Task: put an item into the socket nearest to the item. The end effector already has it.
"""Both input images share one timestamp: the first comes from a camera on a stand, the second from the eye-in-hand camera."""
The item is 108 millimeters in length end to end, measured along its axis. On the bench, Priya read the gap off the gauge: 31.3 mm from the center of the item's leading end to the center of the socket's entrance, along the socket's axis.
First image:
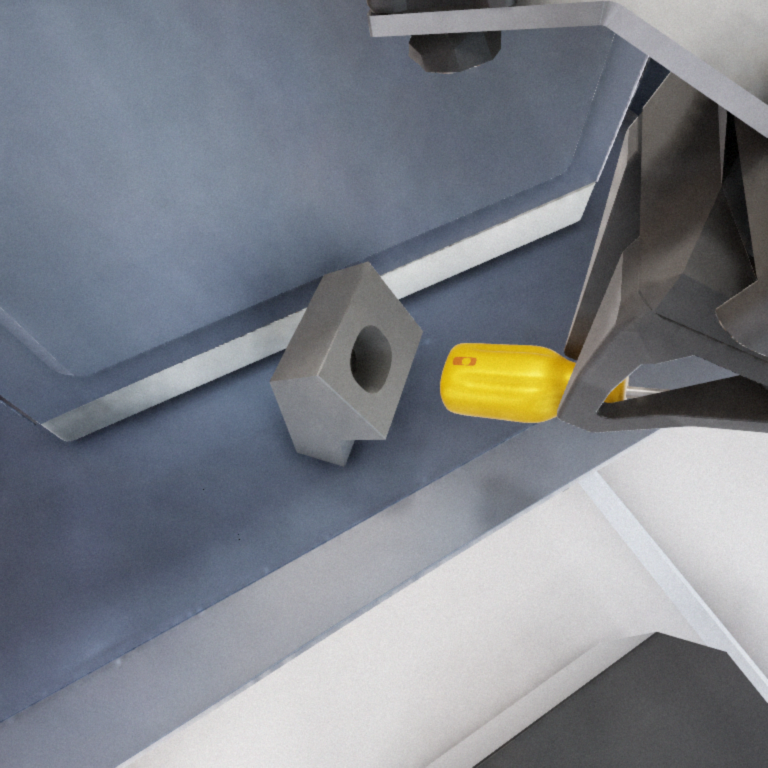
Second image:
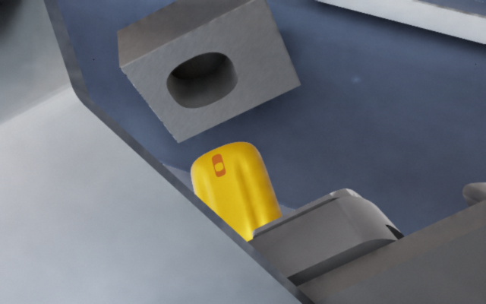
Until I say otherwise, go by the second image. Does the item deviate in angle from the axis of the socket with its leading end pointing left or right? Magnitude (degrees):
0°
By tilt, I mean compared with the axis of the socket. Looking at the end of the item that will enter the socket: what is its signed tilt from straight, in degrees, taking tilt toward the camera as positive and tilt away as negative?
13°
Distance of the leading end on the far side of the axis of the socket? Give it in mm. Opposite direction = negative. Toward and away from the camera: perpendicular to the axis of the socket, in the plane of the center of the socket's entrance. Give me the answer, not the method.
14.0
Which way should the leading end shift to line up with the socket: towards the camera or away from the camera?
Towards
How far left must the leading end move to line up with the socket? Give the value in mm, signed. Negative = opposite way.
0.2
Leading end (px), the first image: (450, 377)
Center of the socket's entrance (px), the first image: (372, 359)
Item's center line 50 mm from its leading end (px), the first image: (585, 388)
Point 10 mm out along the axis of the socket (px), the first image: (391, 356)
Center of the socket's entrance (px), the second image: (202, 81)
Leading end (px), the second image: (224, 158)
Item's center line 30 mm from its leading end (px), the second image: (244, 229)
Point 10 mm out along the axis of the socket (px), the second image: (206, 96)
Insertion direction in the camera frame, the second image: [-0.22, -0.68, 0.70]
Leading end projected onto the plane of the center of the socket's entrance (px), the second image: (210, 107)
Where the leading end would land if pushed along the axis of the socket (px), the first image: (387, 383)
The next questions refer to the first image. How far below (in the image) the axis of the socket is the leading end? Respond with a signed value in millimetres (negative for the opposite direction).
11.2
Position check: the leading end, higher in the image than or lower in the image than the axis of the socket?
Lower
